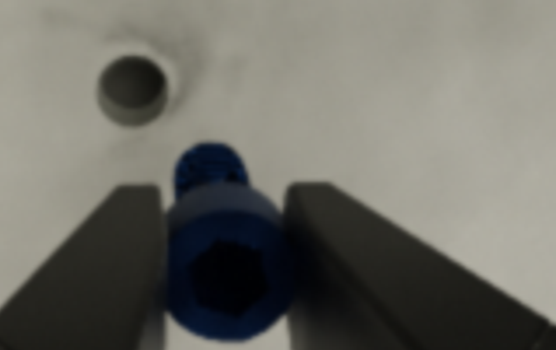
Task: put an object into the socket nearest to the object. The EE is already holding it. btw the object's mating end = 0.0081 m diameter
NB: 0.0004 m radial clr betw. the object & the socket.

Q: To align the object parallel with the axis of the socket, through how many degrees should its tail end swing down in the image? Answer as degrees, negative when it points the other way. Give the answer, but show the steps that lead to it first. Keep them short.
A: Leading end at x=209, y=175
20 mm back along its center line: x=222, y=243
If it were straight, that would be at x=223, y=221
The difference has a component of 22.1 px down in the image
At about 10.3 px/mm, that's 22.1 / 10.3 = 2.1 mm
Its tail end leans asin(2.1 / 20) = 6° that way, so its leading end points up in the image
Final answer: -6
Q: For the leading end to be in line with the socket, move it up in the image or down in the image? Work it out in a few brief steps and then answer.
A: Leading end at x=209, y=175, socket at x=132, y=91
Gap along the axis ≈ 18.3 mm
Pushed straight in, it lands at x=199, y=143
Its miss has a component of 52.7 px down in the image
Scale that way ≈ 7.83 px/mm
Offset = 52.7 / 7.83 = 6.7 mm
Final answer: Up
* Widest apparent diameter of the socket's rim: 72 px
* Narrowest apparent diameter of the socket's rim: 70 px
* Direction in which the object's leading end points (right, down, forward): [-0.02, -0.24, 0.97]
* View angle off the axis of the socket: 9°
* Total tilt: 6°
